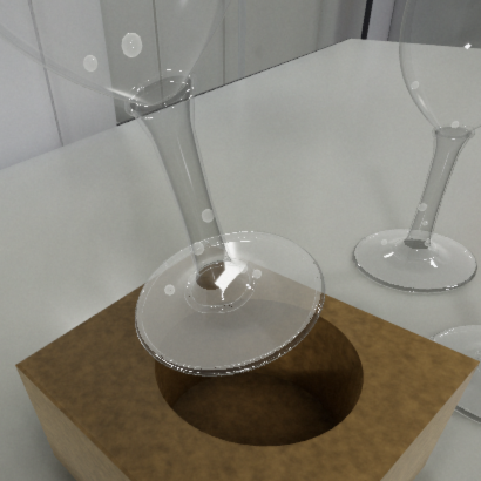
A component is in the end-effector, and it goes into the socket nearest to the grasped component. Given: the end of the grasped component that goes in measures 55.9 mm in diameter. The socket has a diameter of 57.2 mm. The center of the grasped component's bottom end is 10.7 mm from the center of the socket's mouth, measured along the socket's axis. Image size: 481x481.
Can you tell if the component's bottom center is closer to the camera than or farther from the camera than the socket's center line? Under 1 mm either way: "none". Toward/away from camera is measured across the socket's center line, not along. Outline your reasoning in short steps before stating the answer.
Bottom at (224, 300), socket at (253, 361)
Gap along the axis ≈ 10.7 mm
Pushed straight in, it lands at (224, 326)
Its miss has a component of 33.6 px farther from the camera
Scale that way ≈ 2.3 px/mm
Offset = 33.6 / 2.3 = 14.6 mm
So: Farther
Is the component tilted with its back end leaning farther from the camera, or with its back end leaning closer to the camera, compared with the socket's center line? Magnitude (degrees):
Closer, 9°
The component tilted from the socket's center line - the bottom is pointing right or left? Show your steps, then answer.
Bottom at (224, 300)
50 mm back along its center line: (177, 152)
If it were straight, that would be at (225, 127)
The difference has a component of 45.3 px left
At about 4.5 px/mm, that's 45.3 / 4.5 = 10.1 mm
Its back end leans asin(10.1 / 50) = 12° that way, so its bottom points right
So: Right
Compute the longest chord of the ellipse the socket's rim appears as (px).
209 px
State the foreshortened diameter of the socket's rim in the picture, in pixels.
146 px
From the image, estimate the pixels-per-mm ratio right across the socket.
3.6
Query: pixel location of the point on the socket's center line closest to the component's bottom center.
(255, 334)
